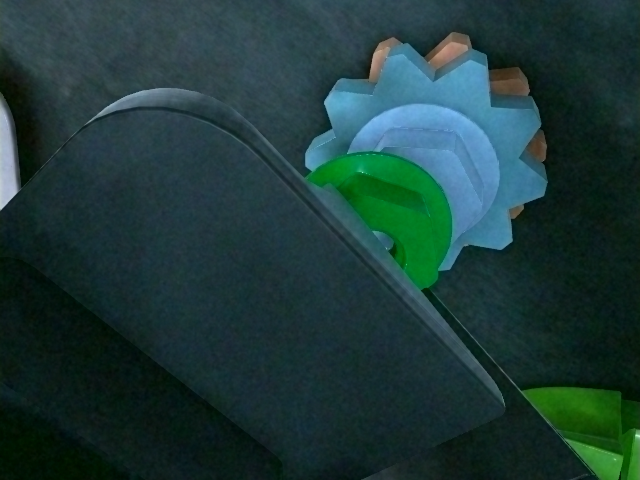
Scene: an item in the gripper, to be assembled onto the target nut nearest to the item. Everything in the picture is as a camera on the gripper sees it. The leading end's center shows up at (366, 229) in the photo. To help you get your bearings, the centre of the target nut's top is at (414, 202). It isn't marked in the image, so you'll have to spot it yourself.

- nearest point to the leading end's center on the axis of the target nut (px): (411, 217)

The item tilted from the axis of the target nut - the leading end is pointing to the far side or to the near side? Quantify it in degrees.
far side, 7.4 deg

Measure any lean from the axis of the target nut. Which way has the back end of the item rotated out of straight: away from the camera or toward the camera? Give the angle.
Toward the camera, 7.4°

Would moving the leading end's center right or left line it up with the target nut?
right

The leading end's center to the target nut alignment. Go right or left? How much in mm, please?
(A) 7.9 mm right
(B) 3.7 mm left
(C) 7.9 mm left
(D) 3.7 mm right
A

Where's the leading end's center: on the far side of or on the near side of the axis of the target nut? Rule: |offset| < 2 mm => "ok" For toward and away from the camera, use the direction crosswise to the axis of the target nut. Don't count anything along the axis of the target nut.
far side
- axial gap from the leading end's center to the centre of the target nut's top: 6.1 mm
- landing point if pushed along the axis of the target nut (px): (371, 215)

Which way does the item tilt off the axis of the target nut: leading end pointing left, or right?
left

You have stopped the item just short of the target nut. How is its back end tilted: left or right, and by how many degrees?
Right, 11.7°
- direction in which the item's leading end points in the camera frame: [0.01, -0.47, 0.88]
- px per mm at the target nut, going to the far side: 4.3
